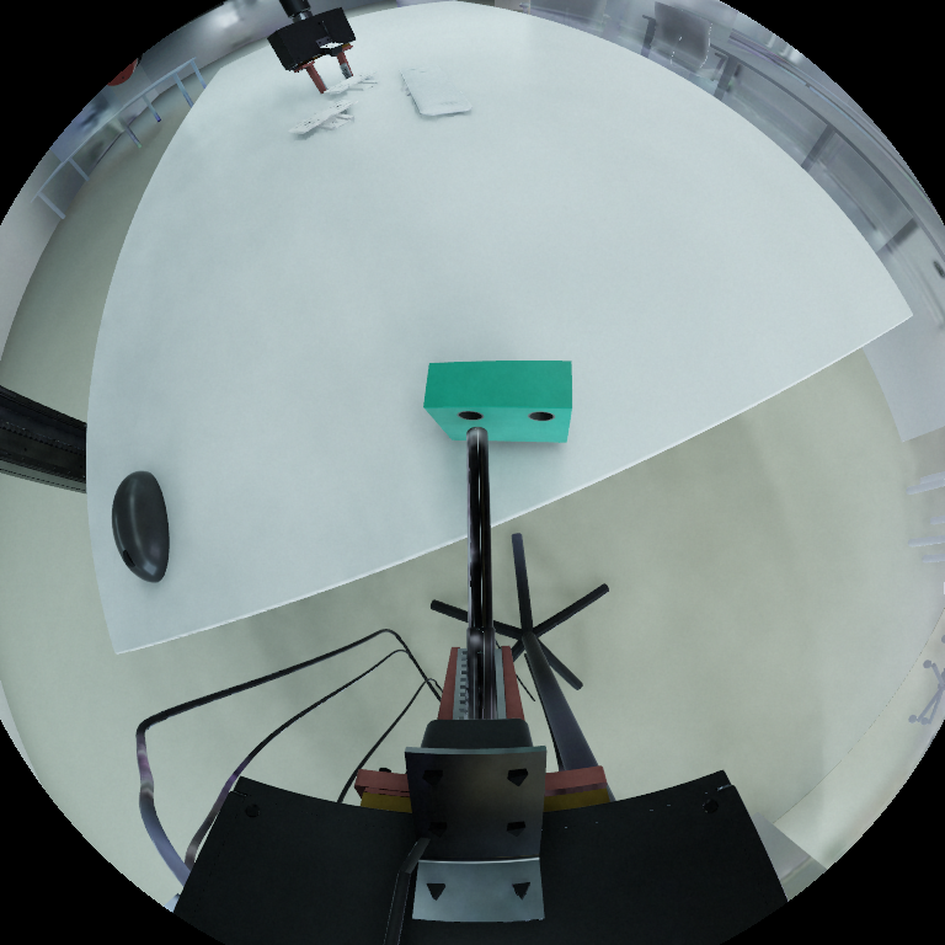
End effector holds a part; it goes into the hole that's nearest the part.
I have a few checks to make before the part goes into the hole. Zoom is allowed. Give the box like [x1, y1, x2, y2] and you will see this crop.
[410, 390, 540, 520]
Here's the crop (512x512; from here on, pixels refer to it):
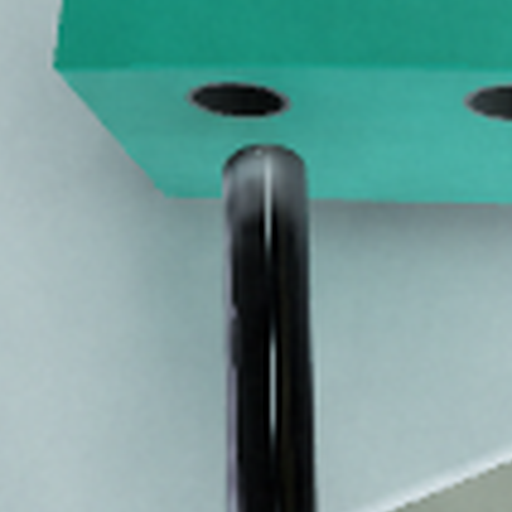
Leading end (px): (264, 157)
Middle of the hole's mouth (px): (238, 100)
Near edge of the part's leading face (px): (265, 138)
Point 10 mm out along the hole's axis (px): (232, 174)
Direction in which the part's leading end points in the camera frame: [-0.01, -0.94, 0.35]
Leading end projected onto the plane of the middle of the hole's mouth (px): (267, 111)
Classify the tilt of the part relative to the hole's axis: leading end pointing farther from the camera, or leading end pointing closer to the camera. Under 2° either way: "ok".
Farther
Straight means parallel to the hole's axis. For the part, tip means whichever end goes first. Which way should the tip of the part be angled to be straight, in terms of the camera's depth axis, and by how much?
Toward the camera, 9°
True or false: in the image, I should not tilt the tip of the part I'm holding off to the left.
True
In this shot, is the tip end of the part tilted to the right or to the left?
It's tilted to the left.
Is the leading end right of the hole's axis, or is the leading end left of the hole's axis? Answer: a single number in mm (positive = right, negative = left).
4
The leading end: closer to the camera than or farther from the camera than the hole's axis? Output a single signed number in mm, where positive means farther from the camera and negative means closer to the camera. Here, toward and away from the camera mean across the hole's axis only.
3
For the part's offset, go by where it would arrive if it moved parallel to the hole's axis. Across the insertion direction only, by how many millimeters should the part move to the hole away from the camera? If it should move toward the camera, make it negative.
-3 mm
